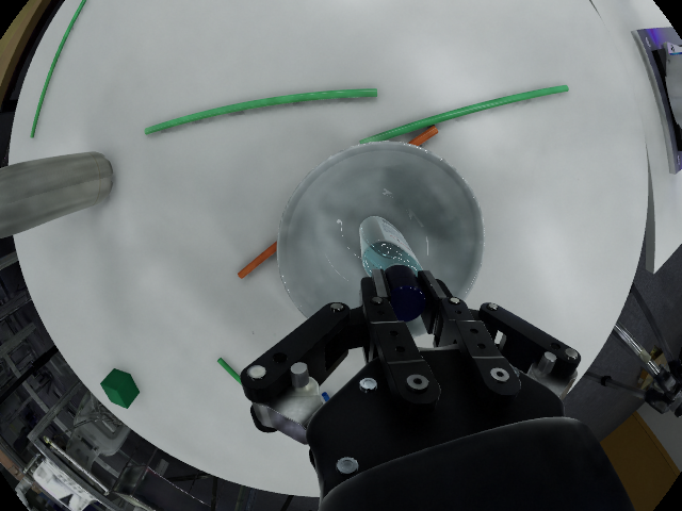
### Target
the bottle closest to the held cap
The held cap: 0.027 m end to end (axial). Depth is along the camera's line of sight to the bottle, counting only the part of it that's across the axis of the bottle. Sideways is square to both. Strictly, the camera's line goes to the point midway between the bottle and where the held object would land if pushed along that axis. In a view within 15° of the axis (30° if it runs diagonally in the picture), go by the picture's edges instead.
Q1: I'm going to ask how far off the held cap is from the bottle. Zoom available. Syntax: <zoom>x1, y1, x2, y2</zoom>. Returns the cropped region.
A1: <zoom>340, 240, 450, 350</zoom>
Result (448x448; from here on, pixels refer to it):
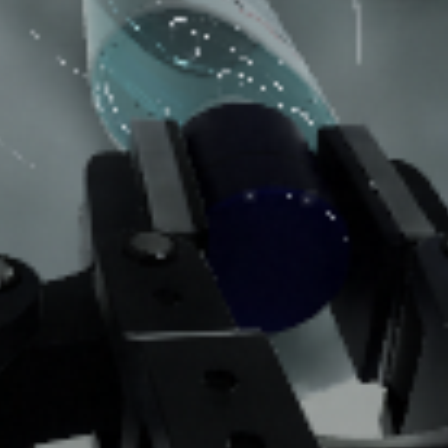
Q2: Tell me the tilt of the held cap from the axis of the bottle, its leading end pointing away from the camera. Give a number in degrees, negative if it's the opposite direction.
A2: -5
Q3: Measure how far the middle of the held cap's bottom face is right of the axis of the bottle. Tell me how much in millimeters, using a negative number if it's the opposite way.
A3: -0.7
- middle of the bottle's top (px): (228, 139)
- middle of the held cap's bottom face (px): (234, 169)
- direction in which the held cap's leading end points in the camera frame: [0.02, -0.42, 0.91]
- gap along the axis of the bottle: 11.0 mm
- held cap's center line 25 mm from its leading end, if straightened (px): (262, 247)
